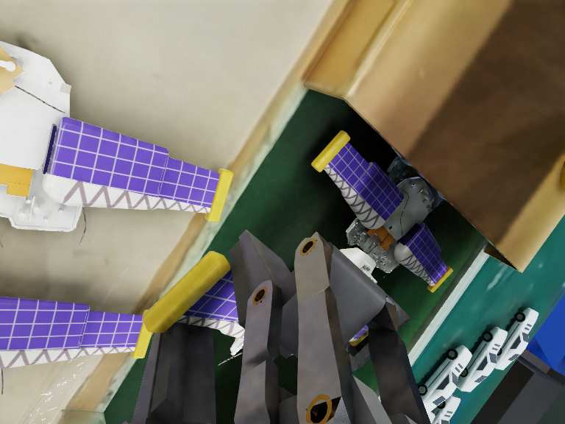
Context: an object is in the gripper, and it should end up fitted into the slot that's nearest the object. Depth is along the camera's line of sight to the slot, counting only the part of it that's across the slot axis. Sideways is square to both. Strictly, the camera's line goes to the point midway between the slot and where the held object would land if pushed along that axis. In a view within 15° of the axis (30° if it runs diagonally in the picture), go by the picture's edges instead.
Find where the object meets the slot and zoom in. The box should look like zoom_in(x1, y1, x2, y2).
zoom_in(330, 270, 430, 370)
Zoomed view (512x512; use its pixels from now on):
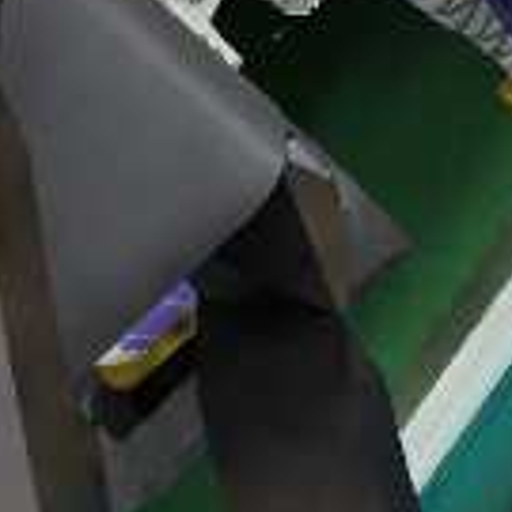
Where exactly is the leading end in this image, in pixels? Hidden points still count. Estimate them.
(190, 309)
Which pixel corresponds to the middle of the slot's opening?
(172, 357)
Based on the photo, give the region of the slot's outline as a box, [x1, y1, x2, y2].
[85, 269, 262, 445]
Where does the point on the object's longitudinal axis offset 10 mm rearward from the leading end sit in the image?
(177, 306)
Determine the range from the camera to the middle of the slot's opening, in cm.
45.1 cm
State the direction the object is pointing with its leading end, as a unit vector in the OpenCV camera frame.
[0.42, 0.30, 0.85]
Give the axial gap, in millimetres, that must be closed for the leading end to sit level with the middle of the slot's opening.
Hard to tell at this size: roughly 0 to 40 mm. A closer look would settle it.
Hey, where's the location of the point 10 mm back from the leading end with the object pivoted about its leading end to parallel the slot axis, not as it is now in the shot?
(176, 313)
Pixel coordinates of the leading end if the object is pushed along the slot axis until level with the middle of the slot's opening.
(210, 304)
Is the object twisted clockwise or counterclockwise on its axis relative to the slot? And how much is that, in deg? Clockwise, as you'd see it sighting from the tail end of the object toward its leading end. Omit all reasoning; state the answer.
2° clockwise
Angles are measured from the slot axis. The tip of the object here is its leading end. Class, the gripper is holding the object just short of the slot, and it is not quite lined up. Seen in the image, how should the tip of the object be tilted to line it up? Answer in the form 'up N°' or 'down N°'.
up 6°
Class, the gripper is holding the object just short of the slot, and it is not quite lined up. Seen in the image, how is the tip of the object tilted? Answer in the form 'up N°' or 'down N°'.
down 6°
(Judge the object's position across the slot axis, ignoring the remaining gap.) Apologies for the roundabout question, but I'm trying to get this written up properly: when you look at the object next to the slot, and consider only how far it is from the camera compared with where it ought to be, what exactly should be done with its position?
Move it farther from the camera
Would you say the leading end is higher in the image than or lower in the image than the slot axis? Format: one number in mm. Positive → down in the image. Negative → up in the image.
-7.8
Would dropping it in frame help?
Yes
